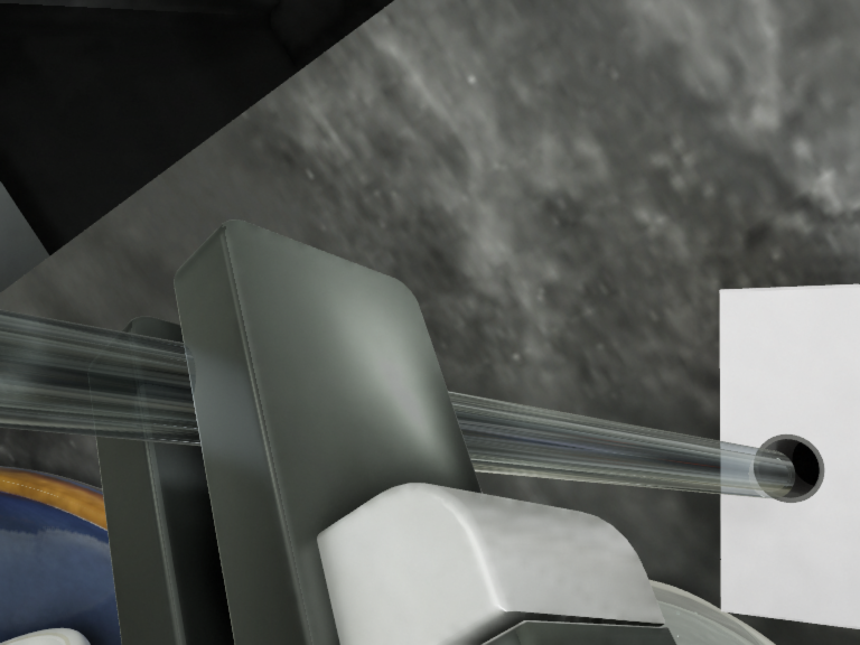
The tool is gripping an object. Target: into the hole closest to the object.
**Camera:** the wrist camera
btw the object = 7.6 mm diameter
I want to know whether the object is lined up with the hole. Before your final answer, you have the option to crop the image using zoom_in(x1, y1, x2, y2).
zoom_in(670, 390, 850, 570)
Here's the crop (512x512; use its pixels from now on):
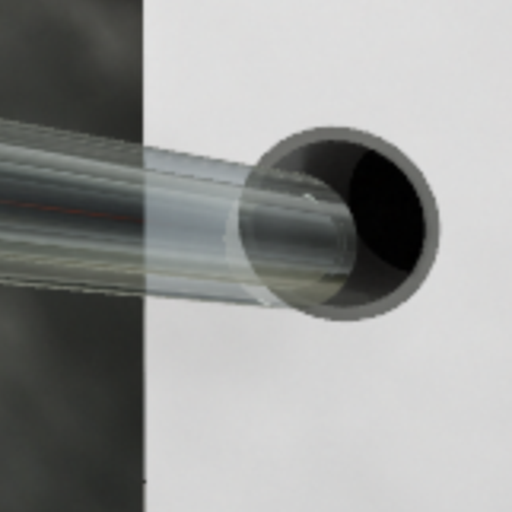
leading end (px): [291, 241]
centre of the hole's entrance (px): [337, 223]
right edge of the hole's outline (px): [425, 226]
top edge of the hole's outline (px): [334, 140]
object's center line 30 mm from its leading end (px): [38, 206]
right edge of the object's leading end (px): [358, 242]

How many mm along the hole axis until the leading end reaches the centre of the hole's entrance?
Unclear from nearly end-on: roughly 9 to 28 mm. A side view would settle it.
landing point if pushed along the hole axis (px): [337, 229]

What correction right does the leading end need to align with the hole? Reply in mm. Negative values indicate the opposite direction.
0.0

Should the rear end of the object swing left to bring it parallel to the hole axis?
no

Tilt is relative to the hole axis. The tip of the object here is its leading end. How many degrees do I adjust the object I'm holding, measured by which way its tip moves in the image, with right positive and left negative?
-10°

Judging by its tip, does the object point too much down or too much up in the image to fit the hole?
down

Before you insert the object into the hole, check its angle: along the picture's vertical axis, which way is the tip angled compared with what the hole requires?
Down
